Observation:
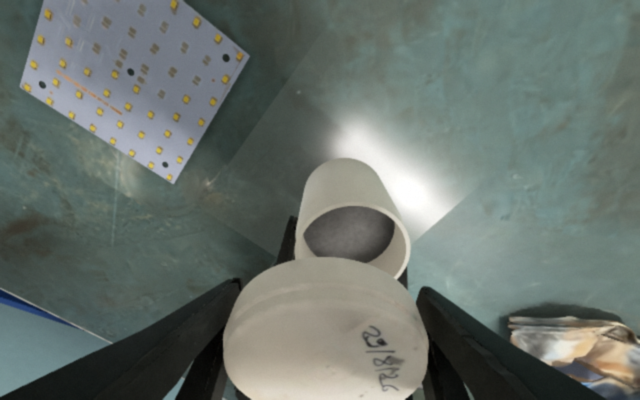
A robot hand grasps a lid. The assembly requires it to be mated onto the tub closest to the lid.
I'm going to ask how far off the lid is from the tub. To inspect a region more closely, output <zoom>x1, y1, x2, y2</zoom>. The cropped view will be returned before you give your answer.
<zoom>160, 120, 440, 400</zoom>
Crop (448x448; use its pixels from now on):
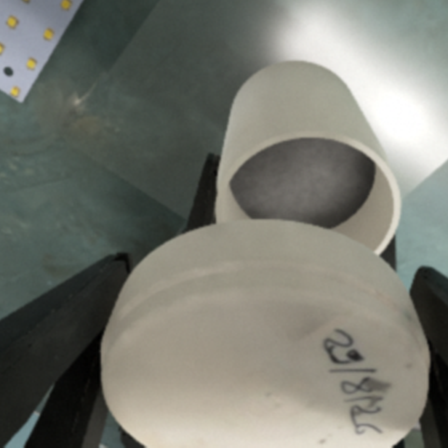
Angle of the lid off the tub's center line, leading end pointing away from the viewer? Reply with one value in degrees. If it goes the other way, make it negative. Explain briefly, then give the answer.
If it were straight, the lid would be seen about 49° from end-on
It's seen about 54° from end-on
Its tail end leans 54 - 49 = 5° away from the viewer, so its leading end points toward the viewer
=> -5
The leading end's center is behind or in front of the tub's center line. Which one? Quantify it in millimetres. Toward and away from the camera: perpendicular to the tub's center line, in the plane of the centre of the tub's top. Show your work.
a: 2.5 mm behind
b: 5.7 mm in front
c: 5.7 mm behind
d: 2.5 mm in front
Leading end at [264, 328], tub at [307, 214]
Gap along the axis ≈ 36.3 mm
Pushed straight on, it lands at [264, 224]
Its miss has a component of 7.0 px away from the viewer
Scale that way ≈ 2.84 px/mm
Offset = 7.0 / 2.84 = 2.5 mm
=> a
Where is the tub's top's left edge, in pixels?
[215, 220]
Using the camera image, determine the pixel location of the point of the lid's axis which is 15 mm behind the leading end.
[263, 400]
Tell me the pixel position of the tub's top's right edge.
[401, 208]
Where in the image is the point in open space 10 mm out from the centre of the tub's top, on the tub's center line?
[310, 236]
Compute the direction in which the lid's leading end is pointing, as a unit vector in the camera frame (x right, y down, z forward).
[0.03, -0.49, 0.87]
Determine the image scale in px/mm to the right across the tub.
3.5
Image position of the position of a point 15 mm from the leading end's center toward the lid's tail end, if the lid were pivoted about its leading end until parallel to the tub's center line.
[264, 396]
